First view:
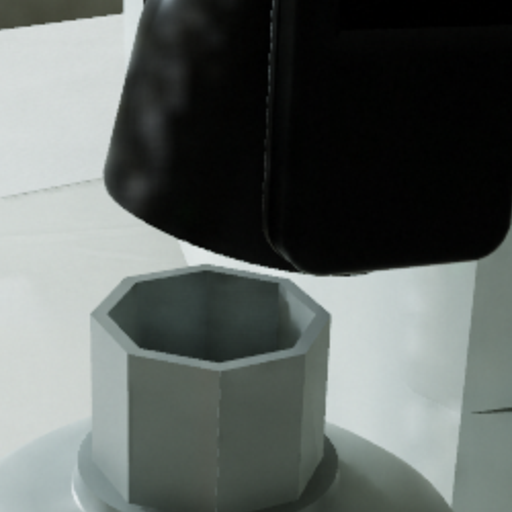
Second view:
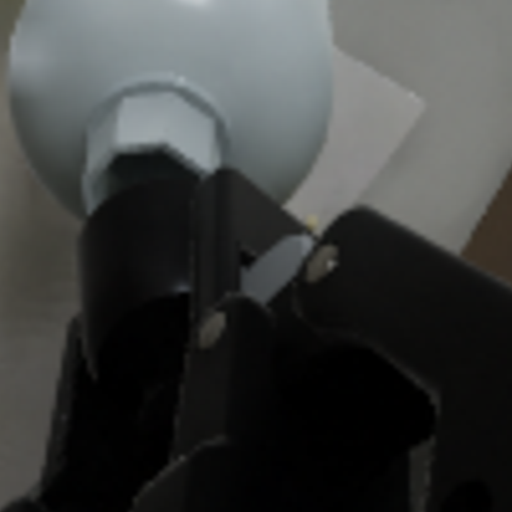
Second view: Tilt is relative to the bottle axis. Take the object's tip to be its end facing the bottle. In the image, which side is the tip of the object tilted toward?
Left
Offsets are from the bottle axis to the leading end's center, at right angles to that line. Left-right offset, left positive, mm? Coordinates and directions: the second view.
-3.2 mm
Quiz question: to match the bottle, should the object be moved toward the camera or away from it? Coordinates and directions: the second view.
Toward it
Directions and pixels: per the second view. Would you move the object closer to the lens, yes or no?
Yes
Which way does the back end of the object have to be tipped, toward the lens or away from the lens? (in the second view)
Toward the lens
